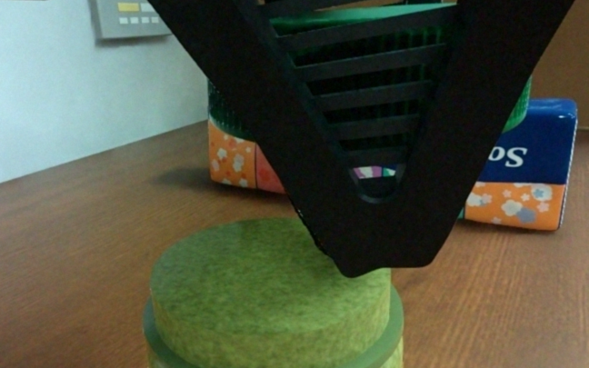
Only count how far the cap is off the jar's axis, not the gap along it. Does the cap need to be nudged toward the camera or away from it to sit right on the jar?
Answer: Toward it

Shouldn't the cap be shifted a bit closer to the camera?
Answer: Yes

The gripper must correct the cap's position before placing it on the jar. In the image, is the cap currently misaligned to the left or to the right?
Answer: To the right

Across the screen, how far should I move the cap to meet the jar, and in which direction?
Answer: 21.5 mm to the left

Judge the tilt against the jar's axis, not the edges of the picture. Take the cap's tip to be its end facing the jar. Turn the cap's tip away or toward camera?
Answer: toward
